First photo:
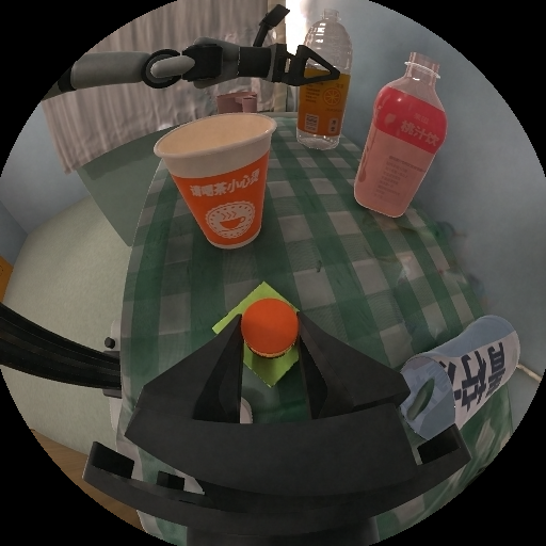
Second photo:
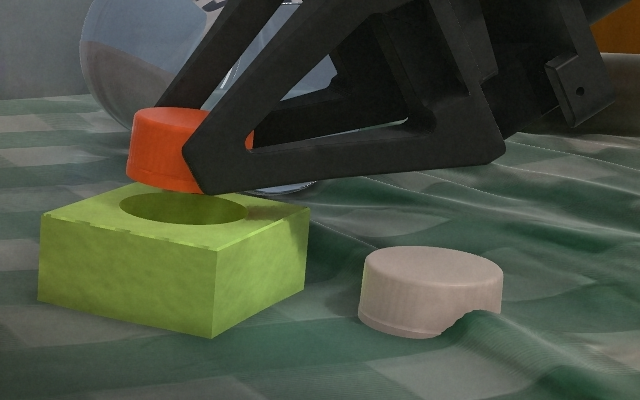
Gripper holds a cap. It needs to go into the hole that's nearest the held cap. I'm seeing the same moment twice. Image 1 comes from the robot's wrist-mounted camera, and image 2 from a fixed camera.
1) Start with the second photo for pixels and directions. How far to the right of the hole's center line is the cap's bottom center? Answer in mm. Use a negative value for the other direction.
0
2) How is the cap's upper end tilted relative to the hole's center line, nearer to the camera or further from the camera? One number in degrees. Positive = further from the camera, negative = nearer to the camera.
0.8
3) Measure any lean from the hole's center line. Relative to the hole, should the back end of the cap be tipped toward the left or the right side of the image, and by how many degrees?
Toward the left side, 2.8 degrees
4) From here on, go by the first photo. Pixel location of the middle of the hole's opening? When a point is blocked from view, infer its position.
(270, 332)
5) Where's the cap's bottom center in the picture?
(269, 330)
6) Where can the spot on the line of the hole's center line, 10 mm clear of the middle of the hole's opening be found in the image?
(270, 329)
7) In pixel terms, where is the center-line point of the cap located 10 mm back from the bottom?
(269, 327)
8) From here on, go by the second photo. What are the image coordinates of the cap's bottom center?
(187, 178)
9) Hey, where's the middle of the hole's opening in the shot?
(184, 208)
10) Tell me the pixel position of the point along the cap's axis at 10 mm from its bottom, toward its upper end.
(191, 142)
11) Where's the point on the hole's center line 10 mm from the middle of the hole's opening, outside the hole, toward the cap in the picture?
(186, 171)
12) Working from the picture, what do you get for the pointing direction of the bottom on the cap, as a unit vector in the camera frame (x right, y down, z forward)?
[-0.13, 0.97, 0.22]
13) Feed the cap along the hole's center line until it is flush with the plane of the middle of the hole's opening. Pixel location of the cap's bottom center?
(185, 208)
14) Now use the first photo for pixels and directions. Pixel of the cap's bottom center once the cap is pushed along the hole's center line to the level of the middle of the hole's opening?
(269, 333)
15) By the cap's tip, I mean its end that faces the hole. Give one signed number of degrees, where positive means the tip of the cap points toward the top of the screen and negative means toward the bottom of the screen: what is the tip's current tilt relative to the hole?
2.9
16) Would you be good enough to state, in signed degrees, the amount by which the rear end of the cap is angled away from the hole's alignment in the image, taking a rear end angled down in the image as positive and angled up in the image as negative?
+2.9°
